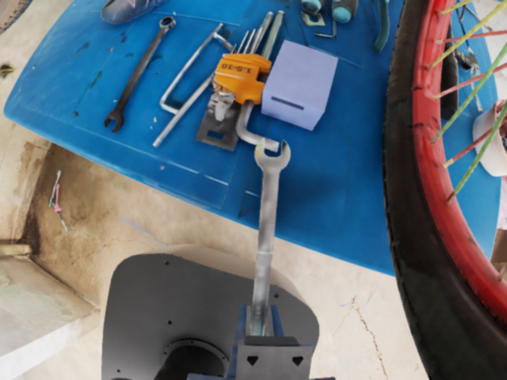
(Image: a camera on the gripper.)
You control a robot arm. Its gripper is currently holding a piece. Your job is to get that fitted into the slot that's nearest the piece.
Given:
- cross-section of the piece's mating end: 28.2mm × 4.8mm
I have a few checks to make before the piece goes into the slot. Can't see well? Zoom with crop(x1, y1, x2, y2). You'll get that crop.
crop(90, 20, 350, 280)
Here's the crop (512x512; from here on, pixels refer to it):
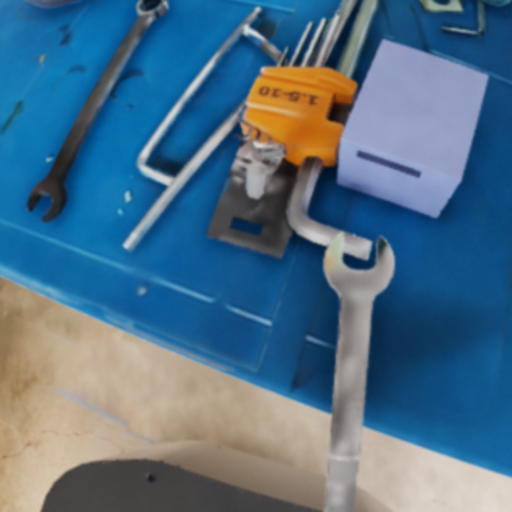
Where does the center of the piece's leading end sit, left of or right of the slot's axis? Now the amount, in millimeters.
Left, 0.7 mm
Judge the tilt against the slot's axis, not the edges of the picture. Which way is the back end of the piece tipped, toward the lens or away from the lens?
Away from the lens
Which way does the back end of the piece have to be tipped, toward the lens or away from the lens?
Toward the lens
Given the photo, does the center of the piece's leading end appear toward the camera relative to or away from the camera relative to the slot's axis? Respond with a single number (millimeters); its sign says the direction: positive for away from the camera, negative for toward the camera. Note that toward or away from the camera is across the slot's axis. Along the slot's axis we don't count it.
-2.3
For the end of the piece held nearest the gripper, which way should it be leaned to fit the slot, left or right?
left
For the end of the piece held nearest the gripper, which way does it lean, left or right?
right
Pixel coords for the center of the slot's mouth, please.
[388, 163]
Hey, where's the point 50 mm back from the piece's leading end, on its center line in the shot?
[351, 359]
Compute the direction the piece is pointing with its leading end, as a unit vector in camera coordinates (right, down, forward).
[0.08, -0.99, 0.08]
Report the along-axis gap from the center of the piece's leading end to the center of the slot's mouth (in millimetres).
36.4 mm
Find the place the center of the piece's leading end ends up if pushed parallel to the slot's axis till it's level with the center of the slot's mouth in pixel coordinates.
[387, 160]
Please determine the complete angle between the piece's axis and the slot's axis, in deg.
15°
